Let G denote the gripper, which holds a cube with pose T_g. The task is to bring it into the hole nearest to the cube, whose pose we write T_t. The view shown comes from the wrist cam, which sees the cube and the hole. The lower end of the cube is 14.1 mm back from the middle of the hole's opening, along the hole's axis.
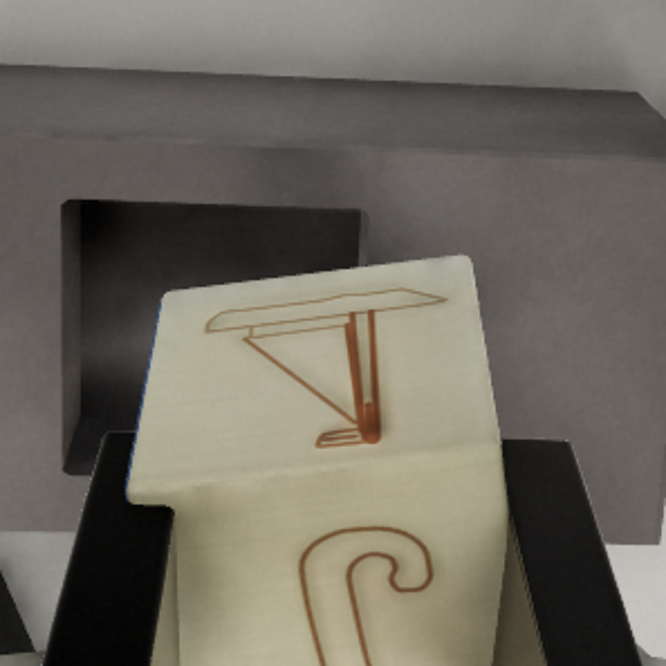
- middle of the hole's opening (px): (212, 345)
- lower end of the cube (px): (336, 394)
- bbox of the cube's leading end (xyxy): [159, 250, 497, 525]
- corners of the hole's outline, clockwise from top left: (61, 198), (369, 209), (354, 482), (61, 475)
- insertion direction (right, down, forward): [-0.06, -0.28, 0.96]
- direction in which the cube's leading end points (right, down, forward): [-0.03, -0.47, 0.88]
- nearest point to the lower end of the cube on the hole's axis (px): (205, 399)
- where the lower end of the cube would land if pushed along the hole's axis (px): (332, 341)
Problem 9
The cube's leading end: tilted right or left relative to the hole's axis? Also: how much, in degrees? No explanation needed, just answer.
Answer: right, 1.0°
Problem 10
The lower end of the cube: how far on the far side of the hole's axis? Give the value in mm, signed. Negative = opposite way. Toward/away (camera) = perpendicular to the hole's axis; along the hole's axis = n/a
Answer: -0.8
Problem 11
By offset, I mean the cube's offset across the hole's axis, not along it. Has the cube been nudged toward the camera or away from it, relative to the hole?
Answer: Toward it
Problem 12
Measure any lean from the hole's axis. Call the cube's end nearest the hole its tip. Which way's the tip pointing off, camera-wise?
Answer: Toward the camera.
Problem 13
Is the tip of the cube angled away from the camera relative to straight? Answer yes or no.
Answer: no
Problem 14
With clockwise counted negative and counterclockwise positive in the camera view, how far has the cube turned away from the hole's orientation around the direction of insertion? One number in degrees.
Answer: +11.0°
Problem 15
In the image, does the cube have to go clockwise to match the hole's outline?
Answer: Yes.
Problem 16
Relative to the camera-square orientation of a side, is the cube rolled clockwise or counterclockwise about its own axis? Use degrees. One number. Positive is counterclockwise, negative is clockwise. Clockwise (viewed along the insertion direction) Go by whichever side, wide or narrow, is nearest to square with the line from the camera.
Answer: +7.8
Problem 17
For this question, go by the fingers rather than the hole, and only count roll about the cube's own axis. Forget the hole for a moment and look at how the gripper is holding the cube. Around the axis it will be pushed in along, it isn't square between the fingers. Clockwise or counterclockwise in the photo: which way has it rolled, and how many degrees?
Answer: counterclockwise, 10.4 degrees
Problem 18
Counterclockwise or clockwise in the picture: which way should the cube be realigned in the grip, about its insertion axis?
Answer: clockwise
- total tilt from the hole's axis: 12.0°
